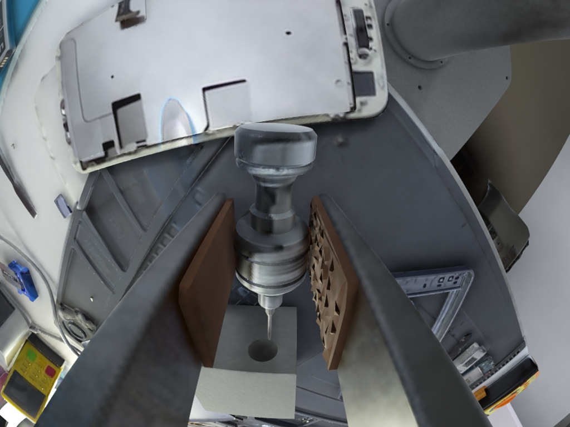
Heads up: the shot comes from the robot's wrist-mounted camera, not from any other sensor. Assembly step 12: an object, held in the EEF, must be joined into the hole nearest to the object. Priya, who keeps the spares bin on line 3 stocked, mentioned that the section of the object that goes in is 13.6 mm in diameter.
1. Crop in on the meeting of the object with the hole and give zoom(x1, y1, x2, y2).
zoom(210, 240, 350, 380)
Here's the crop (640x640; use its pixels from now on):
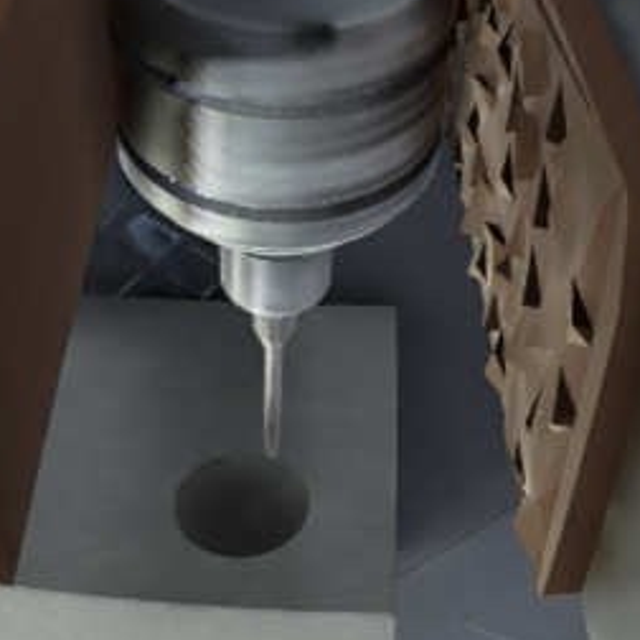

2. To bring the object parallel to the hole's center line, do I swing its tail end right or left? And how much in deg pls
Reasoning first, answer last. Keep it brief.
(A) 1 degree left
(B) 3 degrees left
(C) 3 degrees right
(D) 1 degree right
Leading end at (271, 456)
50 mm back along its center line: (282, 66)
If it were straight, that would be at (240, 40)
The difference has a component of 38.7 px right
At about 13.2 px/mm, that's 38.7 / 13.2 = 2.9 mm
Its tail end leans asin(2.9 / 50) = 3° that way, so its leading end points left
Answer: B

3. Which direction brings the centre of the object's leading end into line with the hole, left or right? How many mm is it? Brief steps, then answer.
Leading end at (271, 456), hole at (241, 503)
Gap along the axis ≈ 6.3 mm
Pushed straight in, it lands at (274, 492)
Its miss has a component of 34.1 px right
Scale that way ≈ 9.51 px/mm
Offset = 34.1 / 9.51 = 3.6 mm
Answer: Left, 3.6 mm

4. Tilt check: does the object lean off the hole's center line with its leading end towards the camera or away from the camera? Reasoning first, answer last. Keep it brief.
If it were straight, the object would be seen about 39° from end-on
It's seen about 35° from end-on
Its tail end leans 39 - 35 = 4° towards the camera, so its leading end points away from the camera
Answer: Away

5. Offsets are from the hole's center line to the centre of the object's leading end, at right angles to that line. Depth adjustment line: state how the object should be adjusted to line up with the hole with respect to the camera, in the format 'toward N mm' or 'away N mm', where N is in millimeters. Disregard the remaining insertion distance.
toward 1.2 mm

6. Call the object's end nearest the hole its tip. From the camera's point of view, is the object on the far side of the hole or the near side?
The far side

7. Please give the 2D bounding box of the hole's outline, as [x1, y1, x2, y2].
[173, 453, 309, 557]

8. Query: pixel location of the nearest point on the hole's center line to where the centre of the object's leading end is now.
(236, 468)
